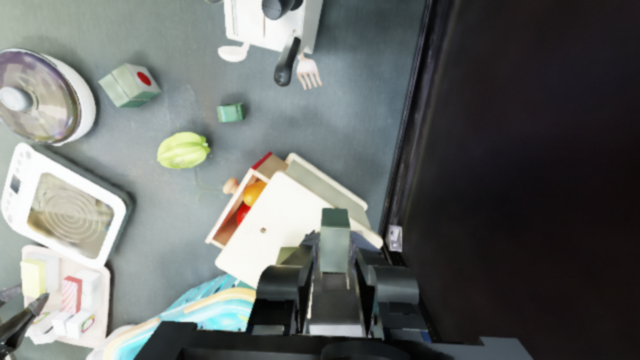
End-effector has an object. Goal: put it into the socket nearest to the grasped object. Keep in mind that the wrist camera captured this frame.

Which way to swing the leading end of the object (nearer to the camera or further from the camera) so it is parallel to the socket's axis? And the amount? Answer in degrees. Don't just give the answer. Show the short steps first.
Leading end at (333, 258)
30 mm back along its center line: (334, 224)
If it were straight, that would be at (332, 226)
The difference has a component of 1.3 px further from the camera
At about 0.64 px/mm, that's 1.3 / 0.64 = 2.0 mm
Its rear end leans asin(2.0 / 30) = 4° that way, so its leading end points nearer to the camera
So: further, 4°
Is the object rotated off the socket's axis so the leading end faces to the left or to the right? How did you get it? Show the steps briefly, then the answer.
Leading end at (333, 258)
30 mm back along its center line: (334, 224)
If it were straight, that would be at (332, 226)
The difference has a component of 2.1 px to the right
At about 1.29 px/mm, that's 2.1 / 1.29 = 1.6 mm
Its rear end leans asin(1.6 / 30) = 3° that way, so its leading end points to the left
So: left
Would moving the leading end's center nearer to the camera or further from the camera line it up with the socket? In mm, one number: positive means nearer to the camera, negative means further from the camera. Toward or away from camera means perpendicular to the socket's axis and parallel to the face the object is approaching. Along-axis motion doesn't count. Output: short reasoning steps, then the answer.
Leading end at (333, 258), socket at (334, 272)
Gap along the axis ≈ 19.0 mm
Pushed straight in, it lands at (333, 278)
Its miss has a component of 5.7 px nearer to the camera
Scale that way ≈ 0.82 px/mm
Offset = 5.7 / 0.82 = 7.0 mm
So: -7.0
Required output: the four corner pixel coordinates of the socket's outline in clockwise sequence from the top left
(321, 258), (345, 258), (349, 289), (320, 289)
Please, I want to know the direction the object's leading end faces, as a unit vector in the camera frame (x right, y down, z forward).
[-0.02, 0.97, 0.25]
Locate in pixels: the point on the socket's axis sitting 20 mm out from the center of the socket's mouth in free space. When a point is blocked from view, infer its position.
(333, 252)
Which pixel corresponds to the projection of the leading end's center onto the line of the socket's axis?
(333, 253)
